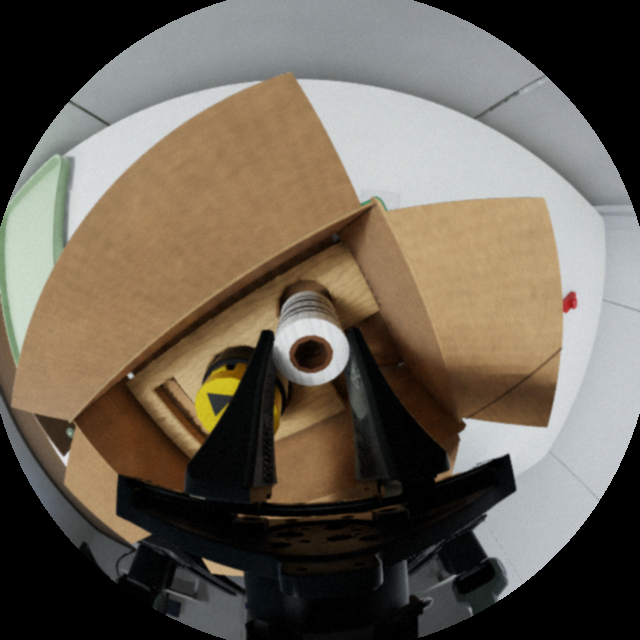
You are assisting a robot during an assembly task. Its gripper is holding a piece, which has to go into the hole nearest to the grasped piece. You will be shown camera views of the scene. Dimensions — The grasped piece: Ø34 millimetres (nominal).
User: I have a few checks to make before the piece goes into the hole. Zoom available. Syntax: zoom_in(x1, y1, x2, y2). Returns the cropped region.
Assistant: zoom_in(240, 250, 360, 370)
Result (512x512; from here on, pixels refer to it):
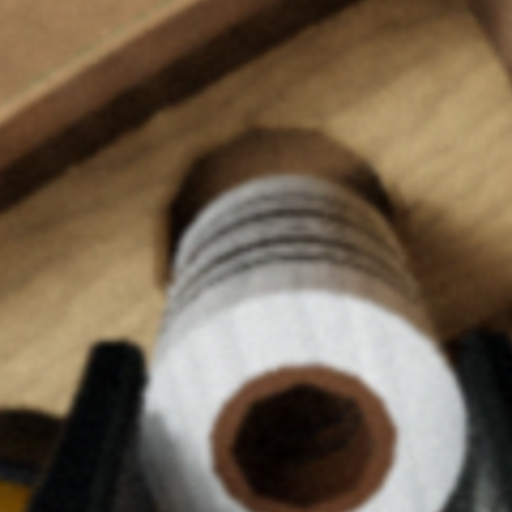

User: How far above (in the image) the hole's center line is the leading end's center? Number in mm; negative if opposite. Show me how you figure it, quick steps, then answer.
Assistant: Leading end at (289, 289), hole at (282, 247)
Gap along the axis ≈ 8.9 mm
Pushed straight in, it lands at (288, 275)
Its miss has a component of 27.8 px down in the image
Scale that way ≈ 6.39 px/mm
Offset = 27.8 / 6.39 = 4.4 mm
=> -4.4

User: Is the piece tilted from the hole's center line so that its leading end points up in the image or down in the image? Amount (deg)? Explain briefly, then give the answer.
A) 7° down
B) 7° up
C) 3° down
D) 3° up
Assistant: Leading end at (289, 289)
30 mm back along its center line: (297, 379)
If it were straight, that would be at (298, 351)
The difference has a component of 29.4 px down in the image
At about 8.19 px/mm, that's 29.4 / 8.19 = 3.6 mm
Its tail end leans asin(3.6 / 30) = 7° that way, so its leading end points up in the image
=> B

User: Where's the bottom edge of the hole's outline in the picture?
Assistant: (284, 369)

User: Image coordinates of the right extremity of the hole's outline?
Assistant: (409, 245)

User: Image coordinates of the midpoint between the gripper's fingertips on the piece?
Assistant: (298, 376)

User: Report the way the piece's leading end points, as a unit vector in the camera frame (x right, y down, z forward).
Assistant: [-0.08, -0.36, 0.93]

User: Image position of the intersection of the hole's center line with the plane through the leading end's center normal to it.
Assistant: (283, 259)
